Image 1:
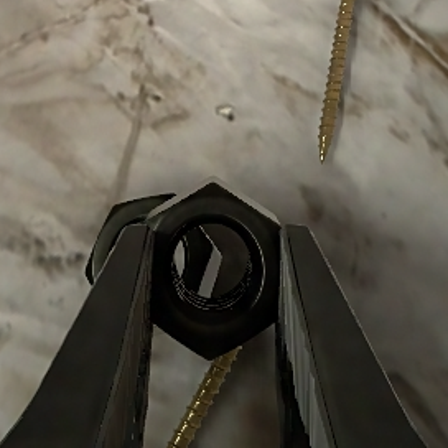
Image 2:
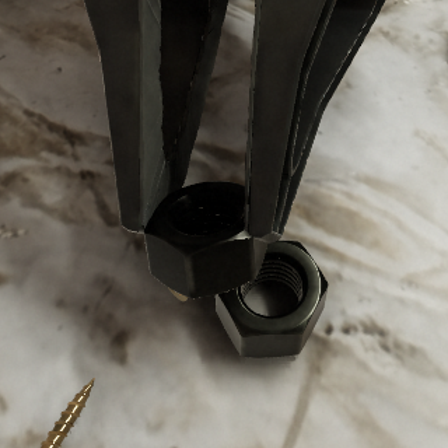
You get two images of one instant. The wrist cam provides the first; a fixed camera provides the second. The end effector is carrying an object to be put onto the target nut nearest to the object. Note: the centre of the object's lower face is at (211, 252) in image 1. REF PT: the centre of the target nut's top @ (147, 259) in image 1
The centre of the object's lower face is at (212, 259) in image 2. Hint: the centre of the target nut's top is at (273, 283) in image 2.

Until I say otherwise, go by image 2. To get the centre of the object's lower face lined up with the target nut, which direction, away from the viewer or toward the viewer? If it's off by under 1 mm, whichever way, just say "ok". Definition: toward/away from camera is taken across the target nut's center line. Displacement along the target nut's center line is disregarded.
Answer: toward
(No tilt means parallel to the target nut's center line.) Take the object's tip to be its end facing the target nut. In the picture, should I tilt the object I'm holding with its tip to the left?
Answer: Yes
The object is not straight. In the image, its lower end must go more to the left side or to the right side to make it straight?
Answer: left
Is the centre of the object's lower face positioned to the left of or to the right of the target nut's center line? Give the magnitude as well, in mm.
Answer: 12 mm left
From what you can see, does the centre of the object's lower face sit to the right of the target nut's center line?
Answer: no
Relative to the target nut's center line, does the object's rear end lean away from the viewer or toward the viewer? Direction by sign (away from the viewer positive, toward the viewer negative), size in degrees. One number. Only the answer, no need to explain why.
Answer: +22
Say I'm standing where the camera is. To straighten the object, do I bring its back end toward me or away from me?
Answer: Toward
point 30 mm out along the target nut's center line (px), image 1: (96, 221)
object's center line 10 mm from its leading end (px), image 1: (211, 267)
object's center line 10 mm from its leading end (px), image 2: (207, 218)
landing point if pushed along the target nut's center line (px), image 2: (212, 275)
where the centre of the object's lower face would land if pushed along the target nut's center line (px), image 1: (217, 259)
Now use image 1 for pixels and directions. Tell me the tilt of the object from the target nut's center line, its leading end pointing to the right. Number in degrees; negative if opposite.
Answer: -8
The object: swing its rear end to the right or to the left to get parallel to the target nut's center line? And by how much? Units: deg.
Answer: 8° left
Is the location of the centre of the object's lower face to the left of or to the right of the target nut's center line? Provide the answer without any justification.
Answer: right
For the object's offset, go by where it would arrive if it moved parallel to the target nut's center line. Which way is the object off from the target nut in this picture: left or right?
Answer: right
